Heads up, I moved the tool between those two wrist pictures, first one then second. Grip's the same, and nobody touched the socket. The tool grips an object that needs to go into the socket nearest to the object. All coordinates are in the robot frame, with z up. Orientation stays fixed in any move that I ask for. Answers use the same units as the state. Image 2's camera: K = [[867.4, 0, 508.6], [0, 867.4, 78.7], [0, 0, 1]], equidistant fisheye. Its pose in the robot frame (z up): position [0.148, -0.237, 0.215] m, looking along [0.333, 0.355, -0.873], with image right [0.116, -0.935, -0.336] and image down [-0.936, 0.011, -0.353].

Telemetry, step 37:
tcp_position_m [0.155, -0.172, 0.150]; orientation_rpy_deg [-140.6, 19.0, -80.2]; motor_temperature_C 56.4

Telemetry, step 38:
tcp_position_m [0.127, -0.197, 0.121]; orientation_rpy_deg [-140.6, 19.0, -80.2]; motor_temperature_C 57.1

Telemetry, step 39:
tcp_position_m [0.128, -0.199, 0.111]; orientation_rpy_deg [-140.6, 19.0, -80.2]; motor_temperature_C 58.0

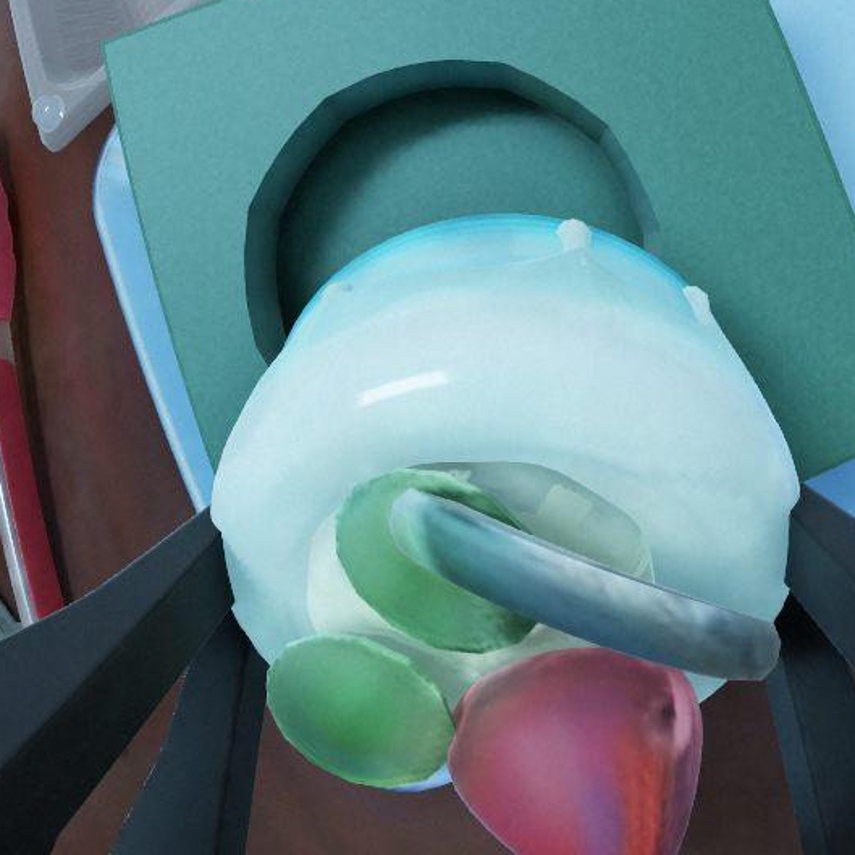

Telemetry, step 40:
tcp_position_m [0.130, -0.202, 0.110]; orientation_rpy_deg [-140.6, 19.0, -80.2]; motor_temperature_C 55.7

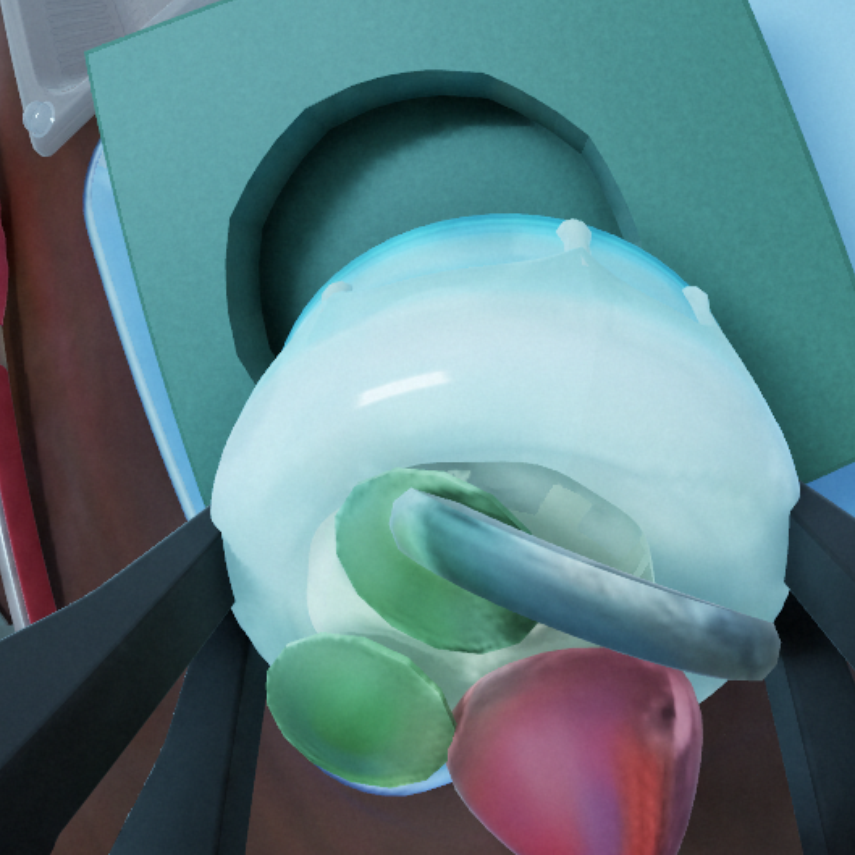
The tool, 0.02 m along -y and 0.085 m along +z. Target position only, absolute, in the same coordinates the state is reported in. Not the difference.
[0.130, -0.222, 0.195]
